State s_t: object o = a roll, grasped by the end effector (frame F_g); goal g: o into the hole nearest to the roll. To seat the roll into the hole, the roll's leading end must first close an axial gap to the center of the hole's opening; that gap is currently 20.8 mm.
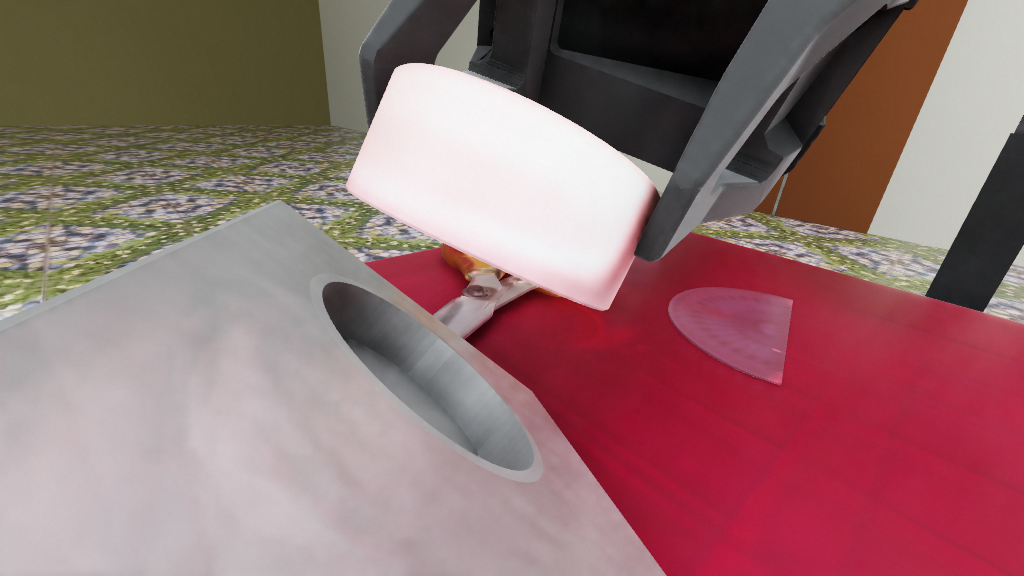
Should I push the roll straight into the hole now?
No. Swing the roll's back end 16° right and 5° away from the camera, pivoting on its leading end. Shift the roll 7.4 mm right and 5.7 mm away from the camera. Then guide it straight in.
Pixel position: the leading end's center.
[481, 250]
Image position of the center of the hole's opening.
[435, 368]
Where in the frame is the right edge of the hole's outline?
[533, 451]
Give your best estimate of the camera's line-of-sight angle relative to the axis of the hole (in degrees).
76
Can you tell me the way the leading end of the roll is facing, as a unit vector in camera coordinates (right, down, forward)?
[-0.43, 0.90, 0.10]
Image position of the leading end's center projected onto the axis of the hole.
[513, 279]
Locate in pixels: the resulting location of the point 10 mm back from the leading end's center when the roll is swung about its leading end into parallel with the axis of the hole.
[522, 204]
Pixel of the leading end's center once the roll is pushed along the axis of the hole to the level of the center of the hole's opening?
[396, 346]
